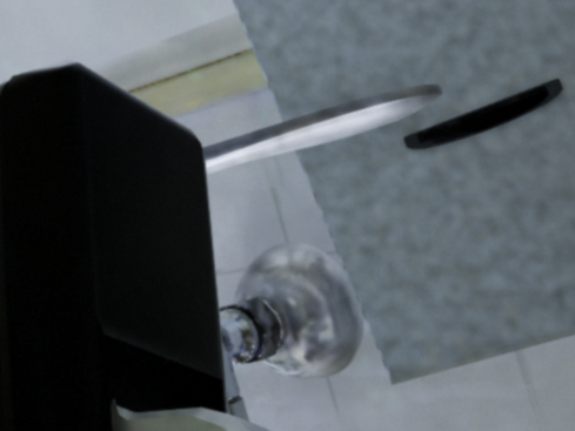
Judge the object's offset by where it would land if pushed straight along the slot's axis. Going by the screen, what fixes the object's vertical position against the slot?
Bring it lower
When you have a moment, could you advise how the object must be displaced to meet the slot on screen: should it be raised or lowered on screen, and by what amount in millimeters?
Lowered, 2.8 mm
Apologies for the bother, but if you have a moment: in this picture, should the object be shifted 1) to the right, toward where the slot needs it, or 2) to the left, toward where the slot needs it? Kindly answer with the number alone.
1
